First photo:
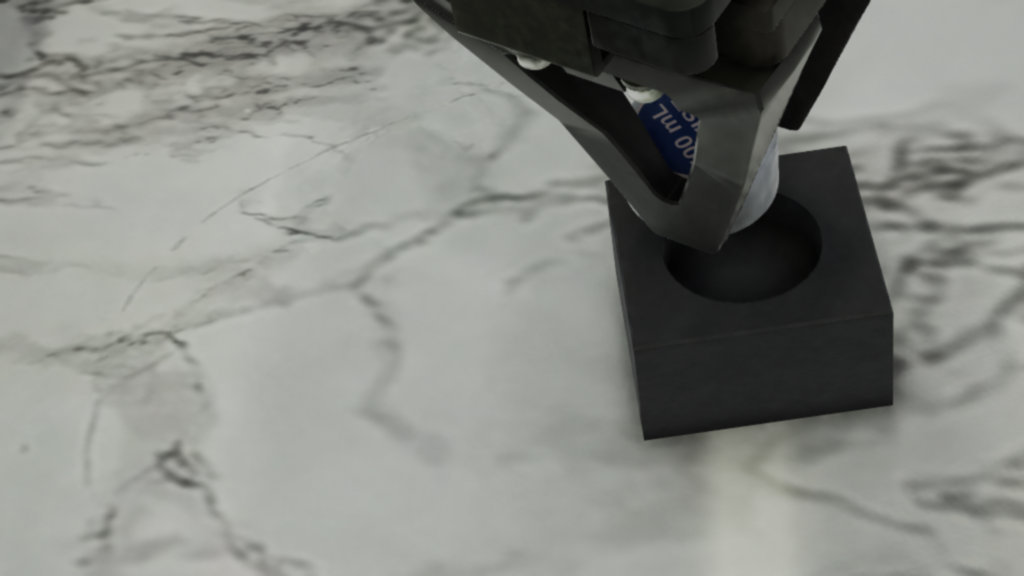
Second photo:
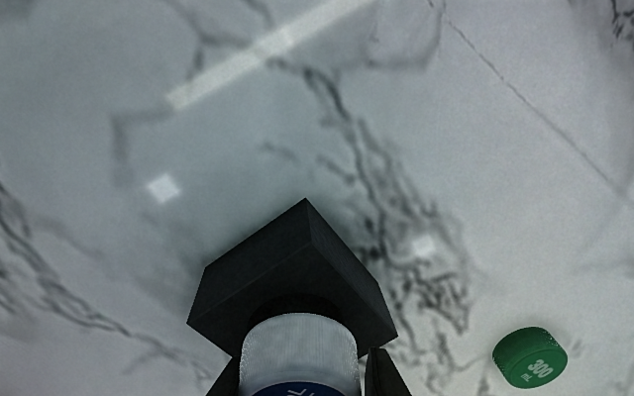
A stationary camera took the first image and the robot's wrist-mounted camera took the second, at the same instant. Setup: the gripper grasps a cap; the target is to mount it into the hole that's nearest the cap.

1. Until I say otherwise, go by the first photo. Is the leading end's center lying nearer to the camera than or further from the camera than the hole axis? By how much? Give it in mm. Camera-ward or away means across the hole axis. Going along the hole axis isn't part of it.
further, 4.8 mm

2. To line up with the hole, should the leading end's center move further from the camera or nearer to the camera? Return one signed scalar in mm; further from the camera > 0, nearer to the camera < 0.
-4.8

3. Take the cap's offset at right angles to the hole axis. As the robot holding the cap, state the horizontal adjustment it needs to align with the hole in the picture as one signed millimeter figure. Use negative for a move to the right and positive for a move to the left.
-7.2 mm

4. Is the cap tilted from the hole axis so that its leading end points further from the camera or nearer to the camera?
further

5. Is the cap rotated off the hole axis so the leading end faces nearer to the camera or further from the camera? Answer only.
further

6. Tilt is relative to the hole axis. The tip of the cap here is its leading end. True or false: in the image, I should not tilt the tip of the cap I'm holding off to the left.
True

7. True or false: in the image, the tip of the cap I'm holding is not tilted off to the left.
False
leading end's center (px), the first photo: [700, 178]
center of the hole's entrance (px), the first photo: [741, 244]
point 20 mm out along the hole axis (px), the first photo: [737, 171]
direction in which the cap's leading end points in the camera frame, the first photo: [0.08, 0.61, 0.79]
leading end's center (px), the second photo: [299, 350]
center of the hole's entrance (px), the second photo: [296, 331]
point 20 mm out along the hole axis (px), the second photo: [299, 392]
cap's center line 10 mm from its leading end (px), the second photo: [298, 387]
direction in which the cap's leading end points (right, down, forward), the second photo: [-0.02, -0.52, 0.86]
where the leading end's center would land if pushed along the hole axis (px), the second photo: [297, 311]
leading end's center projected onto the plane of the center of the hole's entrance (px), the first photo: [704, 229]
